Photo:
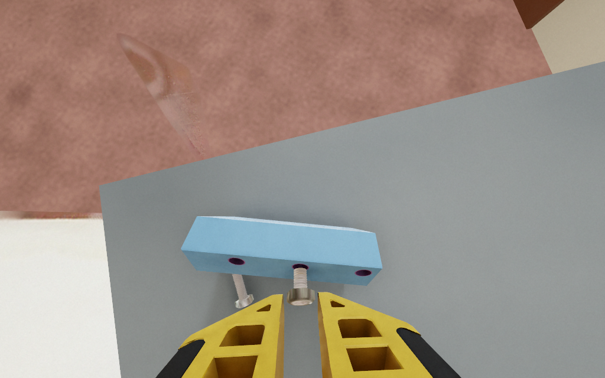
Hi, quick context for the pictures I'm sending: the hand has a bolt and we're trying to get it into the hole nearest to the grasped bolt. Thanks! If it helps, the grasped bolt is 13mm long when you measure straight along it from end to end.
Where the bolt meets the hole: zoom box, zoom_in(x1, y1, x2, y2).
zoom_in(260, 230, 360, 330)
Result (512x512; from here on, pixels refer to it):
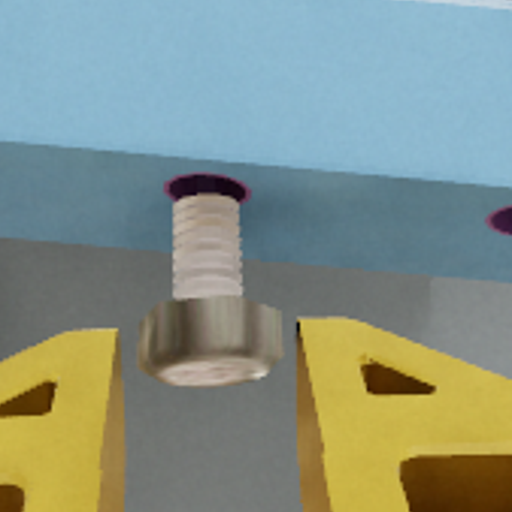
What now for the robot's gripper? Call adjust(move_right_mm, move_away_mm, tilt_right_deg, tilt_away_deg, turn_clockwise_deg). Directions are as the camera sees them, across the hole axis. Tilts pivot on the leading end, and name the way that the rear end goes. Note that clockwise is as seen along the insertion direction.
adjust(0.0, -2.5, -5, 0, 0)
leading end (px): (205, 207)
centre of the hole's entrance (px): (207, 191)
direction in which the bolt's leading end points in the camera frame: [-0.03, -0.73, 0.68]
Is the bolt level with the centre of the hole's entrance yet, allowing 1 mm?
yes
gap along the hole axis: 0.4 mm
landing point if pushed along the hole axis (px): (206, 202)
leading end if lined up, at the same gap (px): (206, 196)
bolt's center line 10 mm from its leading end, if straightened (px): (197, 330)
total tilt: 5°
